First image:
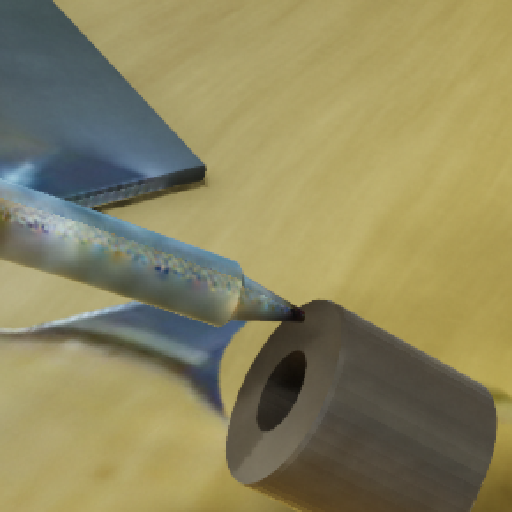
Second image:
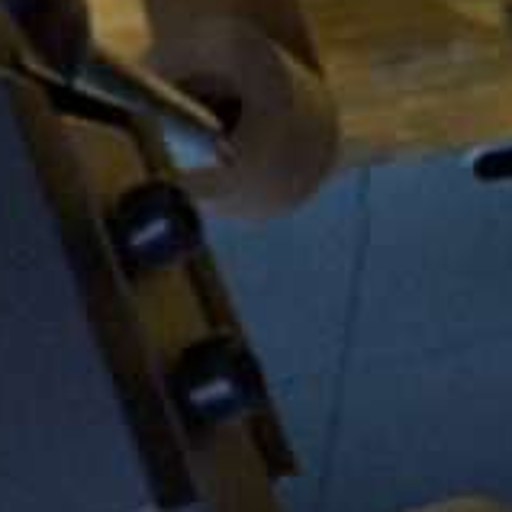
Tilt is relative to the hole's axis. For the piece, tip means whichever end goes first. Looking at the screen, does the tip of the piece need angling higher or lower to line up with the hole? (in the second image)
Higher
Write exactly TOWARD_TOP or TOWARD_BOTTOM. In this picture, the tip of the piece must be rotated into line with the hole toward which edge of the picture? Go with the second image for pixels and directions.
TOWARD_TOP
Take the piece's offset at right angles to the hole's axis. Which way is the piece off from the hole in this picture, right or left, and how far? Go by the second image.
Right, 3.8 mm
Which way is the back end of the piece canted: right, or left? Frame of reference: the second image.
It's canted left.
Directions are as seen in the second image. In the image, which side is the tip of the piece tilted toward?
Right
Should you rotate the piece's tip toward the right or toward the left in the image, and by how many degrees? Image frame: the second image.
Toward the left, 9°
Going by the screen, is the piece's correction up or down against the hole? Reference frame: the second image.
The correction is up on the screen.
